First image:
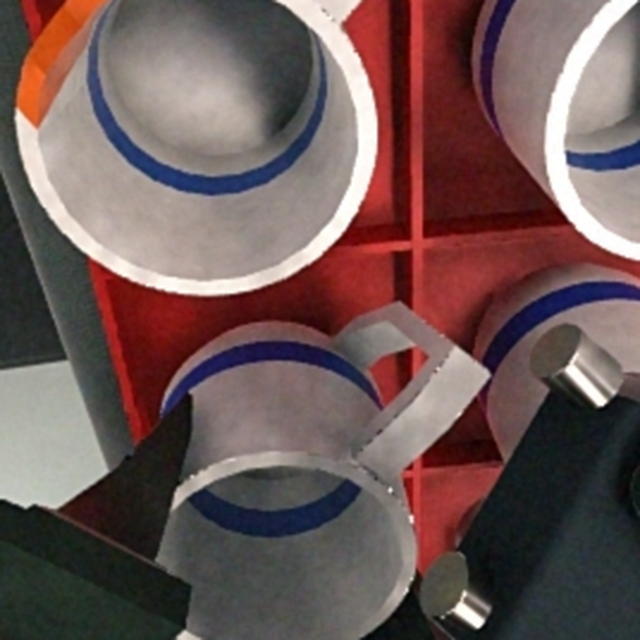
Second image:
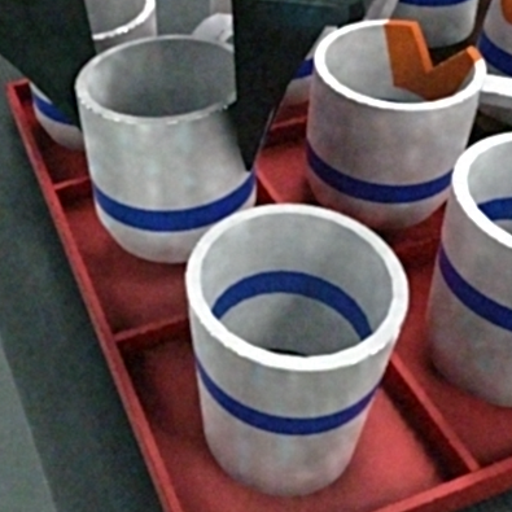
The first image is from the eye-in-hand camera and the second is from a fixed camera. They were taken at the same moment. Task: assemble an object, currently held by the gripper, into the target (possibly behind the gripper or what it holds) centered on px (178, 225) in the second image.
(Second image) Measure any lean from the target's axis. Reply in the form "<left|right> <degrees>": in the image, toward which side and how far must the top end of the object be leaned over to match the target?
right 2

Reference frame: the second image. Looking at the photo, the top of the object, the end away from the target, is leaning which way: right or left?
left

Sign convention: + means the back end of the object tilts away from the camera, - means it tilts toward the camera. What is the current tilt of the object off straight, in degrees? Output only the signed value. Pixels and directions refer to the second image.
+5

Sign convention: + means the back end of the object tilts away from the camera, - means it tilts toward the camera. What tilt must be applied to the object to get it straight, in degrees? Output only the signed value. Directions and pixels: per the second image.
-5
